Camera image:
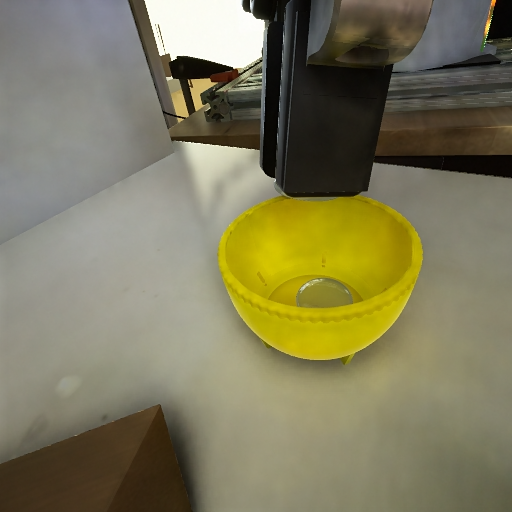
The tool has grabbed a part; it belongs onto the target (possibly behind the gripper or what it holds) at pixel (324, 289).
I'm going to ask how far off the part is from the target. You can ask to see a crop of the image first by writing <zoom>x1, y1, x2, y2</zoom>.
<zoom>190, 120, 400, 330</zoom>
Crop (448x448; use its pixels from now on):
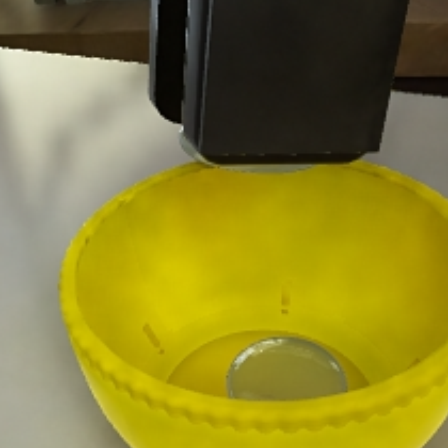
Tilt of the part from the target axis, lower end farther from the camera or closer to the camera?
Closer
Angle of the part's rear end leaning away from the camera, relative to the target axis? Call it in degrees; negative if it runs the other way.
13
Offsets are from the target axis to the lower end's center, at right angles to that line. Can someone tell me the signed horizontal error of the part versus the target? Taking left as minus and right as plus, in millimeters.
-5.0 mm
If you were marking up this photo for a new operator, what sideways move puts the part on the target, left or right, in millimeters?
Right, 5.0 mm
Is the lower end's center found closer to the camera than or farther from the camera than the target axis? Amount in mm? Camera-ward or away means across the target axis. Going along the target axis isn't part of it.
Farther, 3.6 mm
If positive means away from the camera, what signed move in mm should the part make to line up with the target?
-3.6 mm
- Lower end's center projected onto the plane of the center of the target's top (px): [256, 346]
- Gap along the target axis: 36.2 mm
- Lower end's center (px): [252, 157]
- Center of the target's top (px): [286, 362]
